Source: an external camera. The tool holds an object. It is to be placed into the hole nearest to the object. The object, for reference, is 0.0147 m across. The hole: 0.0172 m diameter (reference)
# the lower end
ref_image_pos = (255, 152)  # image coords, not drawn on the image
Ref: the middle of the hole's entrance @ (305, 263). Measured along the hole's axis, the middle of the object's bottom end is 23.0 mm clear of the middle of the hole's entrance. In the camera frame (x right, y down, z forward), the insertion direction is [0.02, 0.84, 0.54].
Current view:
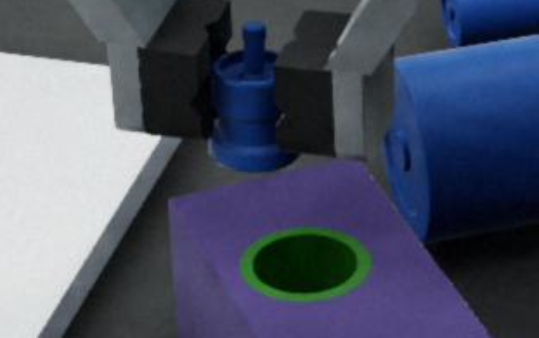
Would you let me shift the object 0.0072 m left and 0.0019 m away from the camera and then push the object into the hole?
Not yet. That move goes the wrong way. Swing the object's rear end 5 deg toward the camera, pivoting on its lower end. Shift the object 0.0072 m right and 0.0019 m away from the camera. Then push it straight in.
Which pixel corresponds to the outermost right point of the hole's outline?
(357, 261)
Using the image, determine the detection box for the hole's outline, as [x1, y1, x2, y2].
[252, 234, 357, 293]
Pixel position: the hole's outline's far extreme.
(303, 234)
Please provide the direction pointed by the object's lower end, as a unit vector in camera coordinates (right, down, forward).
[0.00, 0.89, 0.46]
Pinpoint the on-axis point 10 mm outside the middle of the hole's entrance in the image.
(303, 212)
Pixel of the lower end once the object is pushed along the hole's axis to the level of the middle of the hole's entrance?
(261, 272)
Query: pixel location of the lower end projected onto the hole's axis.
(300, 144)
